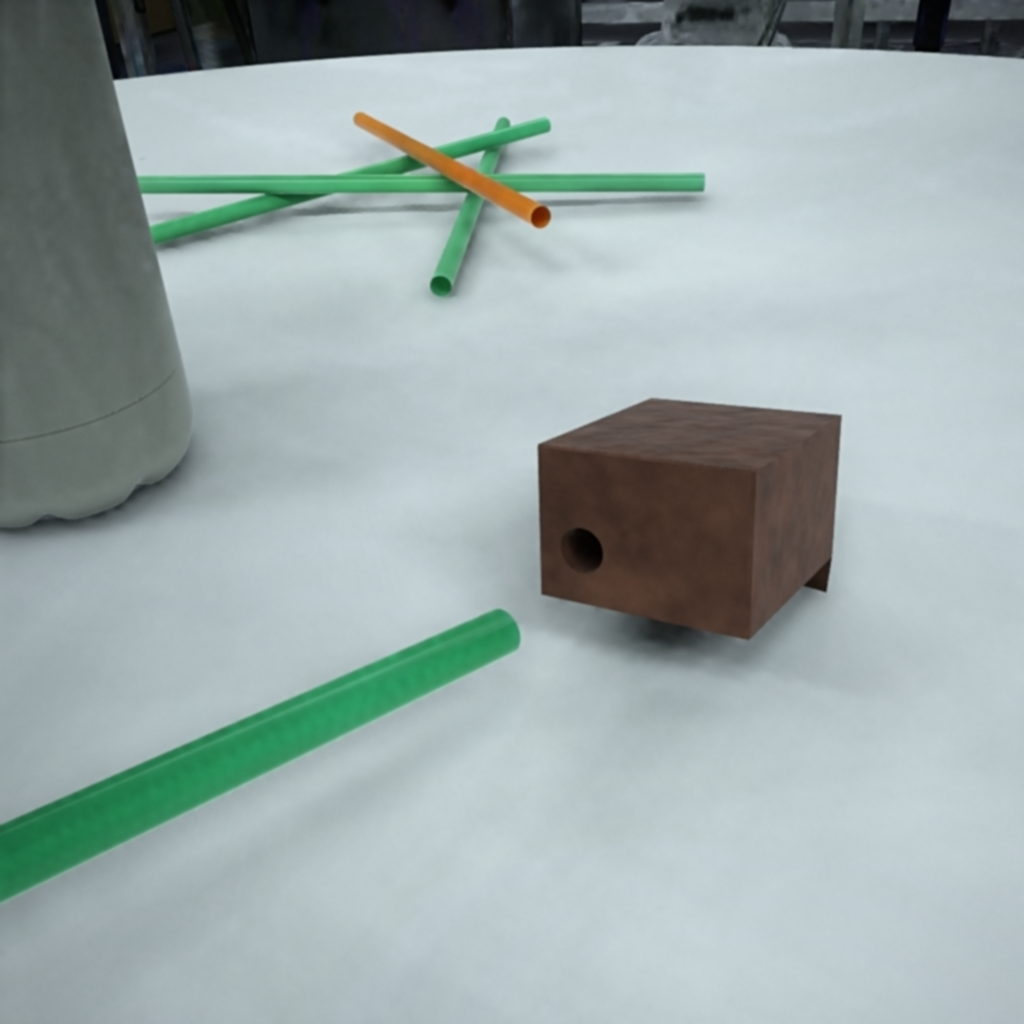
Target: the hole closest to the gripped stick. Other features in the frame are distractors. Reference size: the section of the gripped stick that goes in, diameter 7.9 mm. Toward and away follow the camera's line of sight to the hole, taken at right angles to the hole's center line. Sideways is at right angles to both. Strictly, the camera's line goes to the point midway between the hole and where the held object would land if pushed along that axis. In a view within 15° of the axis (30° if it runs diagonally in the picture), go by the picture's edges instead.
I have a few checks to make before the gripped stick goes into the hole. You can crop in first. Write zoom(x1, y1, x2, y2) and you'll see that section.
zoom(380, 430, 720, 770)
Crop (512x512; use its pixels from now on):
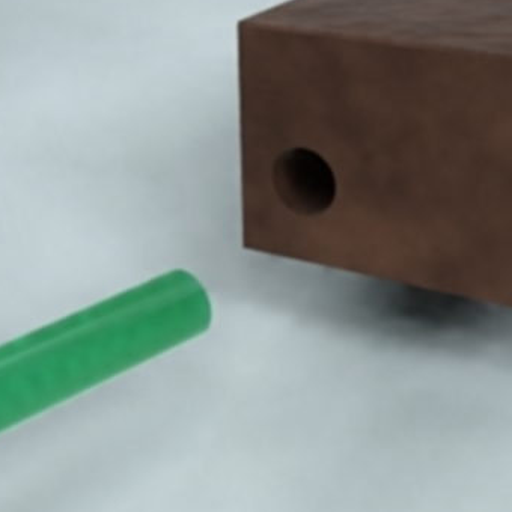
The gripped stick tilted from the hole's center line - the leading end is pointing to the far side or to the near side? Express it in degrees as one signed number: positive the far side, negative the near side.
-7
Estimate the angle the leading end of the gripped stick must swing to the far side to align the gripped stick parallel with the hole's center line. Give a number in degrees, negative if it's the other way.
7
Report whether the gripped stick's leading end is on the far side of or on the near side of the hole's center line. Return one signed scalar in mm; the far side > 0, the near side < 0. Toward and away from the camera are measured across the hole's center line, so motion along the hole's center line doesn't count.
5
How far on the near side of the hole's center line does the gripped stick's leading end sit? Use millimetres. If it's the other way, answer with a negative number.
-5
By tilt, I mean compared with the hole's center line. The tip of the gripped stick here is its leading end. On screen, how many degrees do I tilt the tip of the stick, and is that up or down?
6°, up
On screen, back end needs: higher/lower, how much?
Lower, 6°
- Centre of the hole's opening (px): [303, 181]
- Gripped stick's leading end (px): [184, 303]
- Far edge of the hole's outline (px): [278, 197]
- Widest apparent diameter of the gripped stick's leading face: 72 px
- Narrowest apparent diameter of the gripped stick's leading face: 47 px
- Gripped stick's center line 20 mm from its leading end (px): [46, 367]
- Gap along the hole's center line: 24 mm
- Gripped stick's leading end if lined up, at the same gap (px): [190, 249]
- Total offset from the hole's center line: 7 mm
